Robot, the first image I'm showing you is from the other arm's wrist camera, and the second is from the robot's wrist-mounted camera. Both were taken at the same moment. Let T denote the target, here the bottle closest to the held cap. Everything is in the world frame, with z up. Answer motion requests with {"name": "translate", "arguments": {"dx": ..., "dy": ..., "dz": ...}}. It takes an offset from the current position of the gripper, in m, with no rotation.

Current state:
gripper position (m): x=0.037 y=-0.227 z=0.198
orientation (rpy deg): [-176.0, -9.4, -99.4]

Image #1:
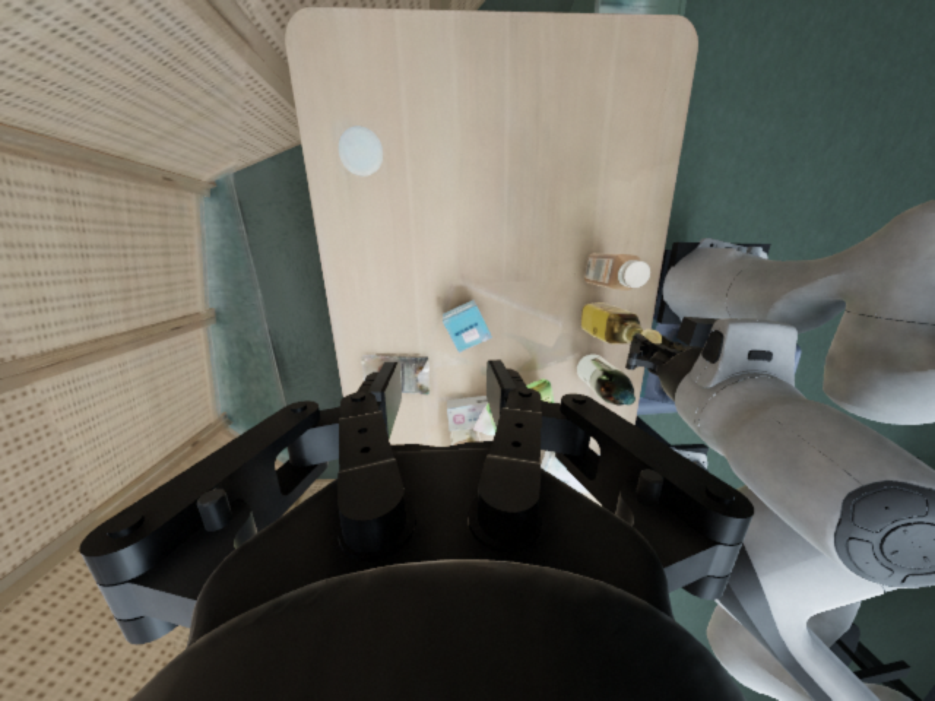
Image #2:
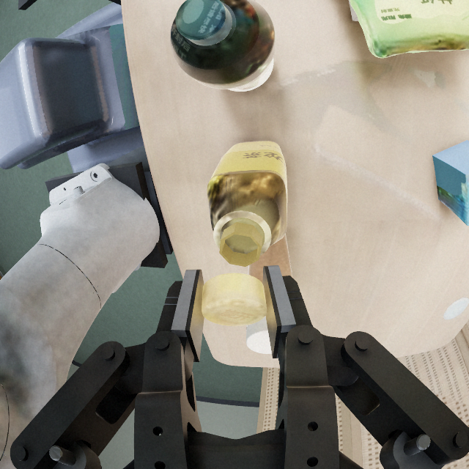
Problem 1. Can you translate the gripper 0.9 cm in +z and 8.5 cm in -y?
{"name": "translate", "arguments": {"dx": 0.000, "dy": -0.085, "dz": 0.009}}
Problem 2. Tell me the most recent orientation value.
[-176.0, -9.4, -99.4]
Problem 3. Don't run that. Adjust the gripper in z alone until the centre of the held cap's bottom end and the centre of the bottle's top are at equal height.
{"name": "translate", "arguments": {"dx": 0.000, "dy": 0.000, "dz": -0.027}}
